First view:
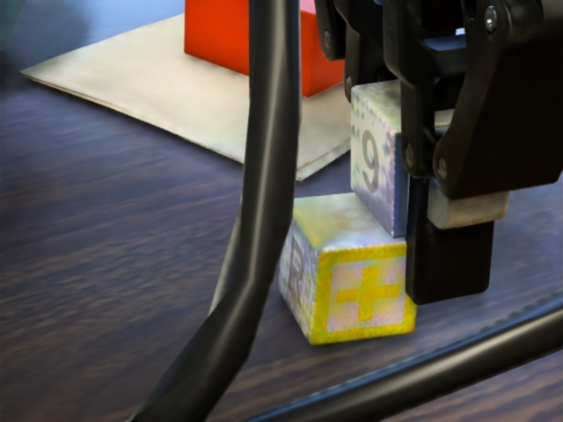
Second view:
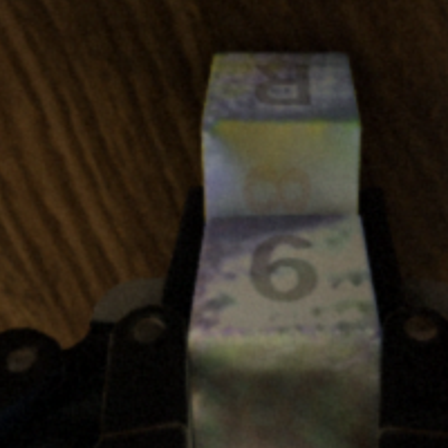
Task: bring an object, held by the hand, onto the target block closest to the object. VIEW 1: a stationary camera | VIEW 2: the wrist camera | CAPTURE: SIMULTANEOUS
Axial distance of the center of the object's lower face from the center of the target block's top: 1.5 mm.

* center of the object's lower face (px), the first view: (422, 205)
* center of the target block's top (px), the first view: (353, 218)
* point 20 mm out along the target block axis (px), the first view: (359, 148)
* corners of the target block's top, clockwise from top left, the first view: (282, 197), (386, 187), (428, 239), (318, 251)
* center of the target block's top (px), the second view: (281, 190)
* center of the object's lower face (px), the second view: (284, 278)
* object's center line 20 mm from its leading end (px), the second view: (285, 359)
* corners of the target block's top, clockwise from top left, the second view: (199, 123), (362, 122), (357, 253), (205, 254)
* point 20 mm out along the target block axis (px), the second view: (282, 269)
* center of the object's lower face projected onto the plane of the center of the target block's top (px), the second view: (284, 272)
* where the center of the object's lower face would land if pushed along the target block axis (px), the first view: (421, 210)

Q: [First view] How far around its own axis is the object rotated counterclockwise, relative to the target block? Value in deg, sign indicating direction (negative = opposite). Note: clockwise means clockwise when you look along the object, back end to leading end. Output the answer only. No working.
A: 1

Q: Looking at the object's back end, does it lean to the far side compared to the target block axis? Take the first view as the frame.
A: no

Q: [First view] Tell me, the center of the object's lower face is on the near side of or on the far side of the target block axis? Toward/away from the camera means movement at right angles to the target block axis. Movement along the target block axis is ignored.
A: far side

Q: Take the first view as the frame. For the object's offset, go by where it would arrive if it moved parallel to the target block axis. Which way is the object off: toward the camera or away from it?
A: Away from the camera, 8.2 mm.

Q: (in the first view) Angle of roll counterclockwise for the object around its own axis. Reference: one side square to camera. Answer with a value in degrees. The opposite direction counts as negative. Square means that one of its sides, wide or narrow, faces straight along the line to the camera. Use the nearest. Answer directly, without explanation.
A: 24

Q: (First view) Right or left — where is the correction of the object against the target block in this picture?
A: Left

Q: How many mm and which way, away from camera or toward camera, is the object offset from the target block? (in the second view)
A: 19.3 mm away from the camera.

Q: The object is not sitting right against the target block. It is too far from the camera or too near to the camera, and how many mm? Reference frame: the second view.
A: Too far from the camera, by 19.3 mm.

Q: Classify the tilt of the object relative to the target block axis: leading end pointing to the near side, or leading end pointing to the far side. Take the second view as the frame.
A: far side

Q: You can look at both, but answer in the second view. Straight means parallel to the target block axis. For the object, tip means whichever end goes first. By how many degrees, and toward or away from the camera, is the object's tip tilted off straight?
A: 4 degrees, away from the camera.
